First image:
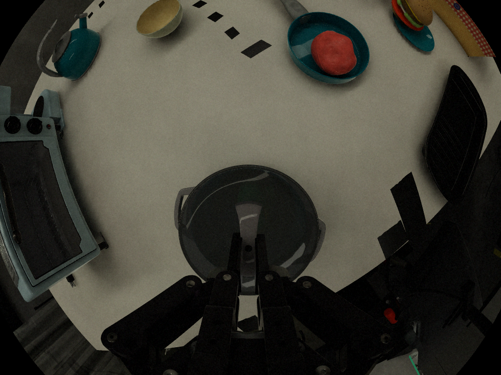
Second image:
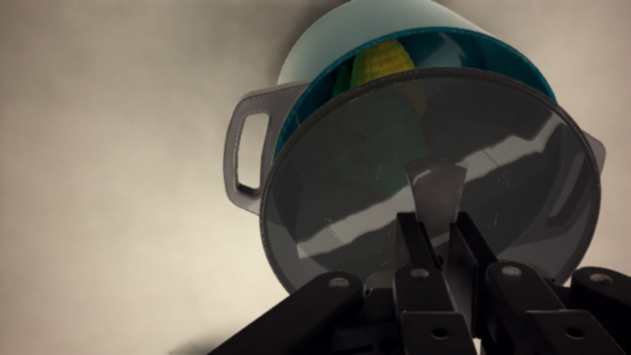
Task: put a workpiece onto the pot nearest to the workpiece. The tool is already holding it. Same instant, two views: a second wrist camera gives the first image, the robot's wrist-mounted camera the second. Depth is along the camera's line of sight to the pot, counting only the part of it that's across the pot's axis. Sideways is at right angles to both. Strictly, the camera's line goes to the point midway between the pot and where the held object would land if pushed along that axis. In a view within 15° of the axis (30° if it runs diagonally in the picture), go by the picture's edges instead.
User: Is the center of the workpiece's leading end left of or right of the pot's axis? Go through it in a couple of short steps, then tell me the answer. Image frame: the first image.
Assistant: Leading end at x=248, y=237, pot at x=246, y=228
Gap along the axis ≈ 27.4 mm
Pushed straight on, it lands at x=252, y=225
Its miss has a component of 4.2 px right
Scale that way ≈ 1.09 px/mm
Offset = 4.2 / 1.09 = 3.9 mm
Answer: Right
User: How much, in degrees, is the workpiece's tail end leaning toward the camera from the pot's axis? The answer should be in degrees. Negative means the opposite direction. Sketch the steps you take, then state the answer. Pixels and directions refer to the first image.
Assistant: If it were straight, the workpiece would be seen about 25° from end-on
It's seen about 23° from end-on
Its tail end leans 25 - 23 = 2° toward the camera, so its leading end points away from the camera
Answer: 2
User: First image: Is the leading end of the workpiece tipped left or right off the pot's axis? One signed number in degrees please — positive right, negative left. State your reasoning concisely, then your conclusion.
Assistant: Leading end at x=248, y=237
10 mm back along its center line: x=248, y=242
If it were straight, that would be at x=247, y=243
The difference has a component of 1.3 px right
At about 1.37 px/mm, that's 1.3 / 1.37 = 0.9 mm
Its tail end leans asin(0.9 / 10) = 5° that way, so its leading end points left
Answer: -5
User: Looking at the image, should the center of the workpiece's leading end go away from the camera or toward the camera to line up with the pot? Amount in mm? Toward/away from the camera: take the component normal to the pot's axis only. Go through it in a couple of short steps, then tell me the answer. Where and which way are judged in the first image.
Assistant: The first image: leading end at x=248, y=237, pot at x=246, y=228
The second image: leading end at x=425, y=224, pot at x=419, y=175
Let g be the gap along the axis, d the offset away from the first image's camera, and s the offset to the right in the first image
s ≈ 3.9 mm
In the first image it looks 6.2 mm out along the axis: 0.38 g + 0.92 d - 0.03 s = 6.2
In the second image it looks 15.7 mm out along the axis: 0.55 g - 0.63 d - 0.56 s = 15.7
Solving: g = 27.4 mm, d = -4.5 mm
Answer: 4.5 mm away
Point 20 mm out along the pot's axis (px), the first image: x=243, y=237
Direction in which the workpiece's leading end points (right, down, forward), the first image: [0.00, -0.14, 0.99]
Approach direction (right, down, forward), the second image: [-0.08, -0.49, 0.87]
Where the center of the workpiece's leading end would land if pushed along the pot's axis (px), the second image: x=406, y=184
